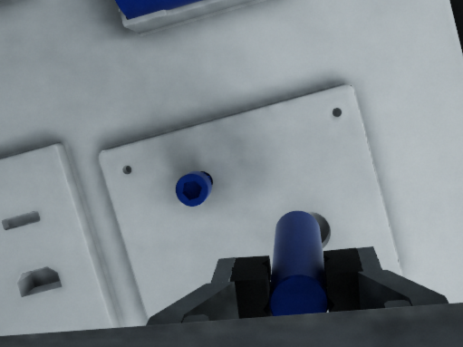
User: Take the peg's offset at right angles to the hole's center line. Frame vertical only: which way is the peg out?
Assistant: Toward the top

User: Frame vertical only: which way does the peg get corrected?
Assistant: Toward the bottom

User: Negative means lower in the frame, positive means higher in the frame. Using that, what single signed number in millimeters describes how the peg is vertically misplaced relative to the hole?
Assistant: +8.0 mm

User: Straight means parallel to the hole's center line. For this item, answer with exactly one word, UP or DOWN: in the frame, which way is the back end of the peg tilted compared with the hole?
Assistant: DOWN

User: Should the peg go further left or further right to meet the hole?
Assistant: right

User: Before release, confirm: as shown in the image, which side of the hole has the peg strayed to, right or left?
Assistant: Left
